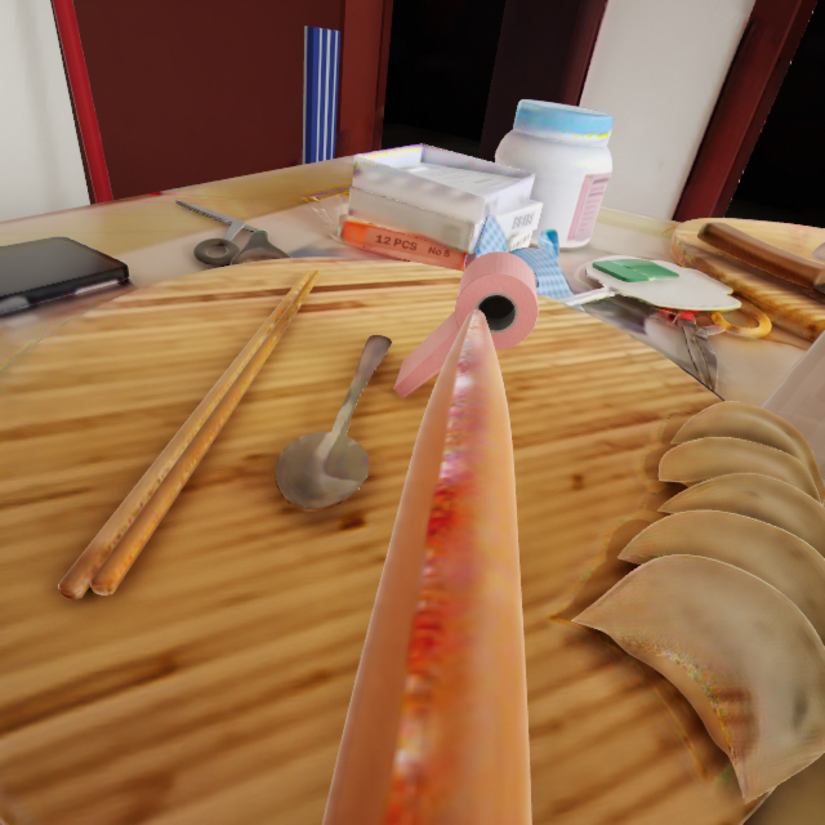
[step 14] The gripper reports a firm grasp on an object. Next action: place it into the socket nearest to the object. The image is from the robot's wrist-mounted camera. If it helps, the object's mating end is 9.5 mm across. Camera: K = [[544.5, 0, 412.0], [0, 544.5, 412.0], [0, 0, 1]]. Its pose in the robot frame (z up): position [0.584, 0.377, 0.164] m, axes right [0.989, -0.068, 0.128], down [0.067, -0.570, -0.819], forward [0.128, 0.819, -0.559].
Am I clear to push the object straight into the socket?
Not yet. Move the object 7.6 mm right and 3.1 mm to the far side. Then guide it straight in.
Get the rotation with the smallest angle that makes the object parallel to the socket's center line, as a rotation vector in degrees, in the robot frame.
[0, 0, 0]
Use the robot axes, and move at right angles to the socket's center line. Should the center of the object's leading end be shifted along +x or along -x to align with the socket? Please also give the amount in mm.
+x, 7.8 mm
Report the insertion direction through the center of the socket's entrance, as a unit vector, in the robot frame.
[0.21, 0.98, 0.00]
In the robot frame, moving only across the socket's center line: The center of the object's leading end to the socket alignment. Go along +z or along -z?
-z
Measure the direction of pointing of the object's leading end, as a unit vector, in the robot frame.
[0.21, 0.98, -0.01]
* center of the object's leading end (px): (476, 315)
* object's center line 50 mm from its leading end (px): (470, 377)
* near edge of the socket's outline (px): (497, 295)
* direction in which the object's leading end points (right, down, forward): [0.14, -0.54, 0.83]
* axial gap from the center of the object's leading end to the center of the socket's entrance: 10.2 mm
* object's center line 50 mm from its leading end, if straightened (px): (469, 378)
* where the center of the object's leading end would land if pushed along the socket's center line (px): (477, 305)
